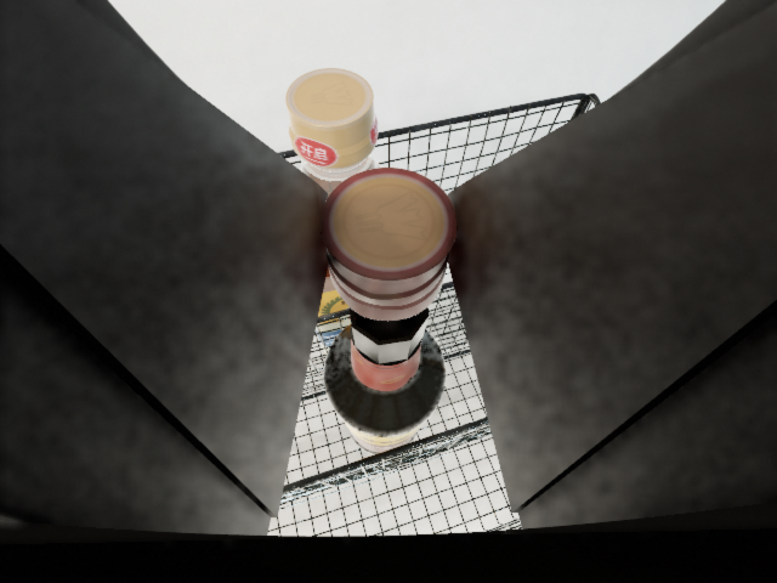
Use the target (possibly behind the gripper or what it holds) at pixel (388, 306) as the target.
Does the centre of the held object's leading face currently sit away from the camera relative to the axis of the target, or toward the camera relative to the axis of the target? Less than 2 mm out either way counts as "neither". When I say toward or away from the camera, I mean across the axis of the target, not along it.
Away

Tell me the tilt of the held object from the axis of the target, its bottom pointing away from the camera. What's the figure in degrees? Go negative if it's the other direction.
+1

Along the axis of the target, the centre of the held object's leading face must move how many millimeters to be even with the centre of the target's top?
18 mm

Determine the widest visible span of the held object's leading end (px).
110 px

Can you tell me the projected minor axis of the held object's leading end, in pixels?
97 px

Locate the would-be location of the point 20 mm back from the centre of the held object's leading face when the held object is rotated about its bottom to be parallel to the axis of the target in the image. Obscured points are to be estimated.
(388, 229)

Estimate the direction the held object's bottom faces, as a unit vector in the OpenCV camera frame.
[-0.01, 0.44, 0.90]

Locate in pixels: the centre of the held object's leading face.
(387, 271)

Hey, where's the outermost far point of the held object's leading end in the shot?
(389, 225)

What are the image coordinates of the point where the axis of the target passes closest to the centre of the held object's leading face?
(389, 279)

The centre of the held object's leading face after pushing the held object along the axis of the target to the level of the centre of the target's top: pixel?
(386, 299)
